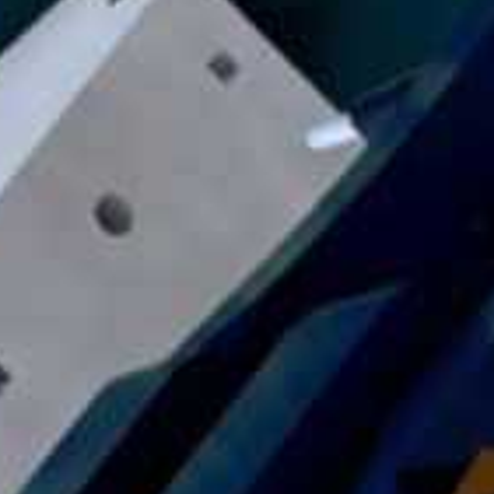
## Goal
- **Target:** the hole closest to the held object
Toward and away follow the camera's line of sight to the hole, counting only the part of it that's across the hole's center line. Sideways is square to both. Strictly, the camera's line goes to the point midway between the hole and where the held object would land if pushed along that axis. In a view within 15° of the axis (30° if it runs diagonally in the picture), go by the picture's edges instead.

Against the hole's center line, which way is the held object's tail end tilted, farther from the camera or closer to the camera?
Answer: Closer

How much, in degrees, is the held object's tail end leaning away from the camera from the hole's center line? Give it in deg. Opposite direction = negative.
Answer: -10

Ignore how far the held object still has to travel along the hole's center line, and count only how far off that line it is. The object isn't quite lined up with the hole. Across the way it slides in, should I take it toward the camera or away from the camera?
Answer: away

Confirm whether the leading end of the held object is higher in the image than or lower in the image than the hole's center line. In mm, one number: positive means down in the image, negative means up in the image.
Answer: 3.8
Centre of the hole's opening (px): (114, 215)
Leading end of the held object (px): (317, 138)
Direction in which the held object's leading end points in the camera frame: [-0.43, 0.23, 0.87]
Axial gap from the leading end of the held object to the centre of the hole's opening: 42.0 mm
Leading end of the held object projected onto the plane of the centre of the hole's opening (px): (93, 267)
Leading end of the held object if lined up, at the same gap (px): (337, 82)
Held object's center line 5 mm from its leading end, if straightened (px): (347, 121)
